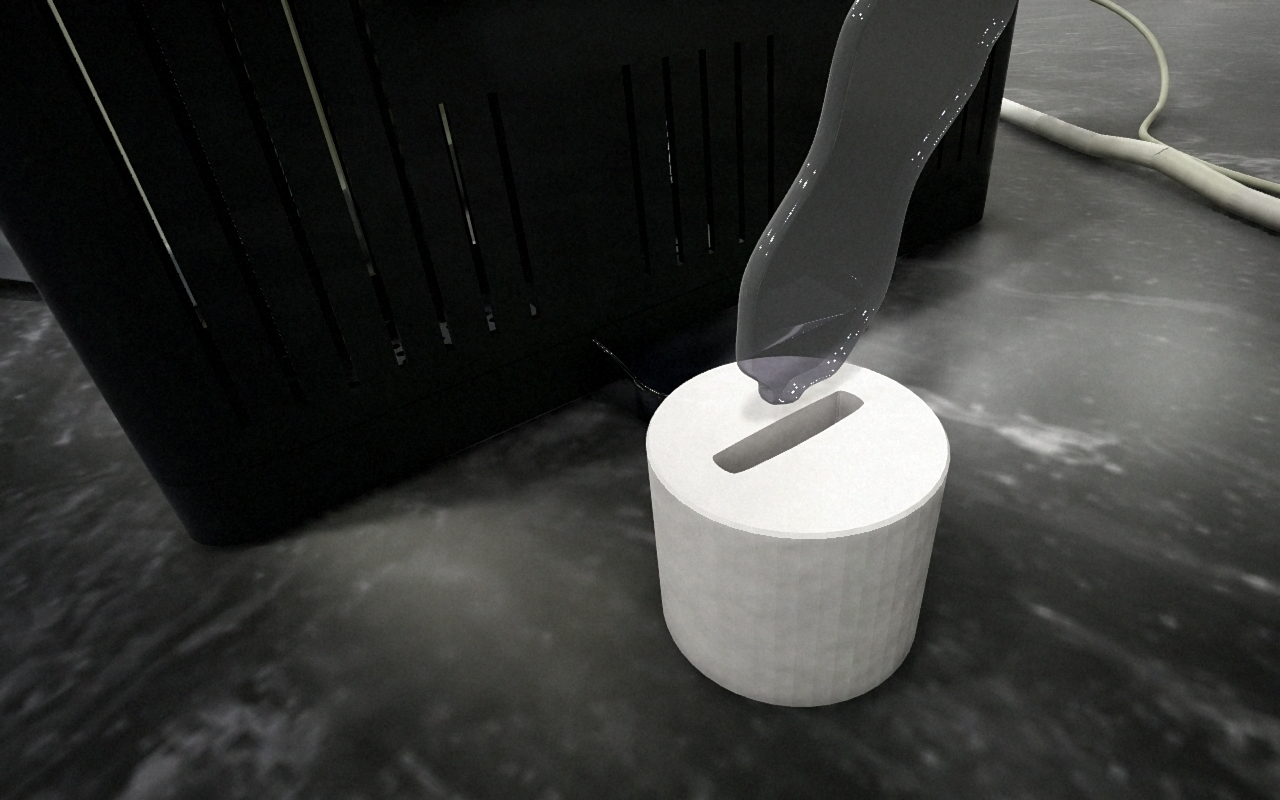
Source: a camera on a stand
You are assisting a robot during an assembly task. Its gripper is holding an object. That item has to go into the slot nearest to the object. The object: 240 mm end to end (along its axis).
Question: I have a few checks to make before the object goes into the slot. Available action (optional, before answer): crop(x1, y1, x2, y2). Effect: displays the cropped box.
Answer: crop(530, 0, 1140, 610)
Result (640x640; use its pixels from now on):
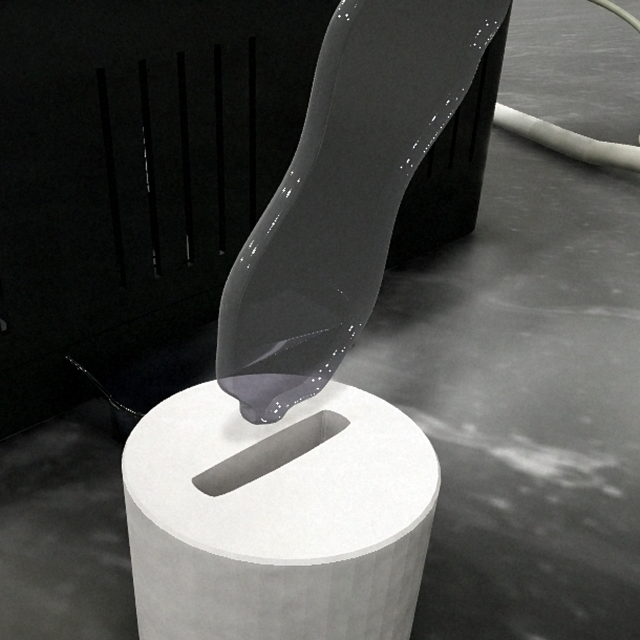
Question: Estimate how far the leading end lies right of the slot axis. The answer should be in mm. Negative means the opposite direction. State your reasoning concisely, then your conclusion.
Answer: Leading end at (257, 422), slot at (275, 451)
Gap along the axis ≈ 2.1 mm
Pushed straight in, it lands at (257, 435)
Its miss has a component of 18.5 px left
Scale that way ≈ 7.45 px/mm
Offset = 18.5 / 7.45 = 2.5 mm
So: -2.5
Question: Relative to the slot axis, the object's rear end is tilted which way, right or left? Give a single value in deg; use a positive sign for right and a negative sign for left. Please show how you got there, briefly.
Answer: Leading end at (257, 422)
30 mm back along its center line: (348, 209)
If it were straight, that would be at (262, 208)
The difference has a component of 88.5 px right
At about 8.71 px/mm, that's 88.5 / 8.71 = 10.2 mm
Its rear end leans asin(10.2 / 30) = 20° that way, so its leading end points left
So: 20
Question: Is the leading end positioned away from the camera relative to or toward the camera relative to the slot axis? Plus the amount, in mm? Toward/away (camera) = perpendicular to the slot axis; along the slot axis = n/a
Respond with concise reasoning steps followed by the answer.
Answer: Leading end at (257, 422), slot at (275, 451)
Gap along the axis ≈ 2.1 mm
Pushed straight in, it lands at (257, 435)
Its miss has a component of 15.4 px away from the camera
Scale that way ≈ 4.28 px/mm
Offset = 15.4 / 4.28 = 3.6 mm
So: Away, 3.6 mm
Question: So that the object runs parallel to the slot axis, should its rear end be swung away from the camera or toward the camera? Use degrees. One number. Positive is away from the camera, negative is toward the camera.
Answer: -13
